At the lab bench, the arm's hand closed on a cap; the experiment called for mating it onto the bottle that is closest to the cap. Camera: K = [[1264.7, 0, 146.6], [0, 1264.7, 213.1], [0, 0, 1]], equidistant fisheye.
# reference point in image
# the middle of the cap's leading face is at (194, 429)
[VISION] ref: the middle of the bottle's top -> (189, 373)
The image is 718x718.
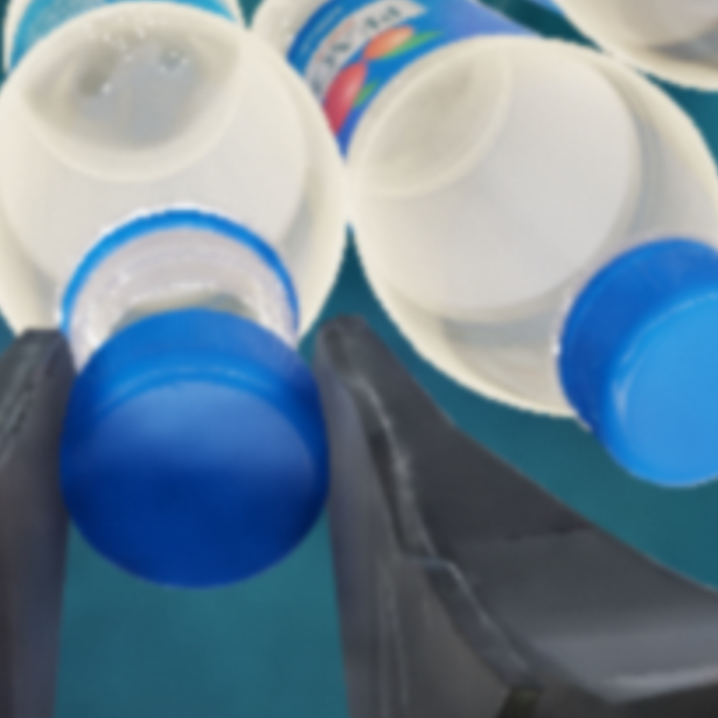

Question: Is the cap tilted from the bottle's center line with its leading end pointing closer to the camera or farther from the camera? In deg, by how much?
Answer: Farther, 3°
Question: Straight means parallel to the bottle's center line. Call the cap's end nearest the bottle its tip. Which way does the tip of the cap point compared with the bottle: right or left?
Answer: Right
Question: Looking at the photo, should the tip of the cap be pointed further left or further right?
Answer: It should be pointed further left.
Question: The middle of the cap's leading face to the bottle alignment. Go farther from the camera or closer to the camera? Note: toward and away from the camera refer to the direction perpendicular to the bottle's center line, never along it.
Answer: Closer
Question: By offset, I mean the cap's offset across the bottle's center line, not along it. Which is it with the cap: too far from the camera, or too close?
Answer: Too far from the camera, 5.3 mm.
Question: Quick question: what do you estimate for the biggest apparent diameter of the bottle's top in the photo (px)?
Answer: 210 px
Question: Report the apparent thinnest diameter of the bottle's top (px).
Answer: 186 px
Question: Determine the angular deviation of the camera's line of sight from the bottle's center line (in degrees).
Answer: 27°
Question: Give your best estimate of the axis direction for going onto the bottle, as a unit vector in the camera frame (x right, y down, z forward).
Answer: [-0.05, -0.32, 0.94]
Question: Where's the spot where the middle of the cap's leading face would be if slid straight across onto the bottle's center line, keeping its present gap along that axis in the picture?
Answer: (192, 388)
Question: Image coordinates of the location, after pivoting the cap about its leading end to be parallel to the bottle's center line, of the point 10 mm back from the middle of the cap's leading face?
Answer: (203, 472)
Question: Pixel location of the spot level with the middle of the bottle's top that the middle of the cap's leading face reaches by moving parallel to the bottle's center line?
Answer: (191, 412)
